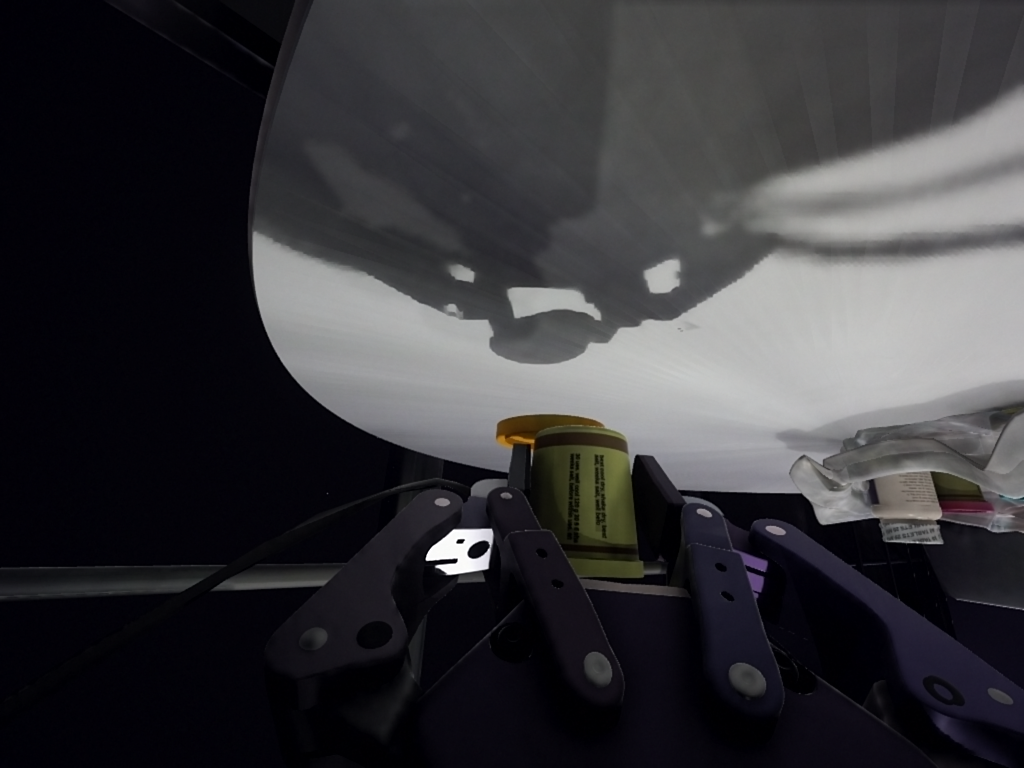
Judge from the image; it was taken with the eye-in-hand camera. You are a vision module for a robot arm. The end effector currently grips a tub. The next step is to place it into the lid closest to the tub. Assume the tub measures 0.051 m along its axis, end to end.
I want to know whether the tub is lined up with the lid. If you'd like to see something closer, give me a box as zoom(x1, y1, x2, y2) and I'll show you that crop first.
zoom(410, 340, 720, 650)
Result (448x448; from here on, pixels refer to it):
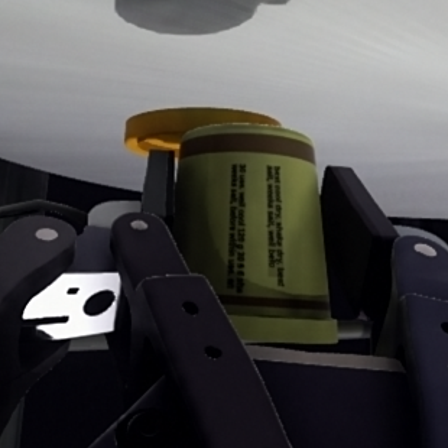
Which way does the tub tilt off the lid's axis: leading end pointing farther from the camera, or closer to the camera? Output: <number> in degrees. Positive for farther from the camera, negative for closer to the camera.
2
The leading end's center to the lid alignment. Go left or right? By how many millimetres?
left, 13 mm
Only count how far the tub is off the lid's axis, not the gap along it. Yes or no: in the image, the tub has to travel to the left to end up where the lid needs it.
Yes
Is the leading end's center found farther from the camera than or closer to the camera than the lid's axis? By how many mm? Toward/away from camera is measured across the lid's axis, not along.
Hard to tell from this view: somewhere between 23 mm closer and 12 mm closer. A closer look or another angle would help.
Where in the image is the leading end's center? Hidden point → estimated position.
(246, 139)
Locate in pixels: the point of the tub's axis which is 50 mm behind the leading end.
(244, 330)
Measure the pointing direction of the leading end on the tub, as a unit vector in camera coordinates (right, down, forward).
[0.07, -0.93, 0.36]
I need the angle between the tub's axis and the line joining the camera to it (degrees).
76 deg
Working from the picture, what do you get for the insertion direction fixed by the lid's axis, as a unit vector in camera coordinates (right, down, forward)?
[0.05, -0.94, 0.33]
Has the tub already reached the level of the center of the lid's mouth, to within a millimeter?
yes
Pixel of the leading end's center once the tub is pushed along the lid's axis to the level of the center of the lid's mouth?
(246, 136)
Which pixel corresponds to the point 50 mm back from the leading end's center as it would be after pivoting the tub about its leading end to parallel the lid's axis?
(246, 329)
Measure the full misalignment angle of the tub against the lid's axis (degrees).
2 deg
